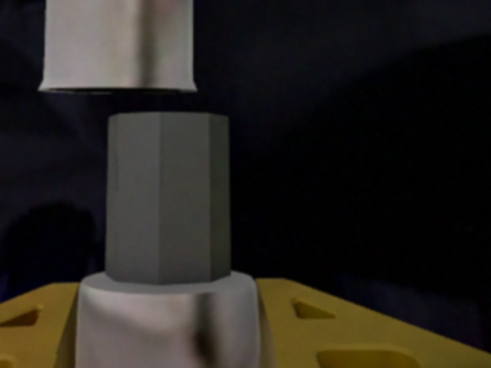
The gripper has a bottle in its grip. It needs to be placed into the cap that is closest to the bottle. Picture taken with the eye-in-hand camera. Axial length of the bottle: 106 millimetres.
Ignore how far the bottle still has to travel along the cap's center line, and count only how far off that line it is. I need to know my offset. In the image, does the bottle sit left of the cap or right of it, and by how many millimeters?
Right of it, 7 mm
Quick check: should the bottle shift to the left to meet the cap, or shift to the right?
It should shift to the left.
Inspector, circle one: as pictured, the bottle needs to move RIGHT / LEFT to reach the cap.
Left
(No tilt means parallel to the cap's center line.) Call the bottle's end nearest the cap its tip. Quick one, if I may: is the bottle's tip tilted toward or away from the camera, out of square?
Away
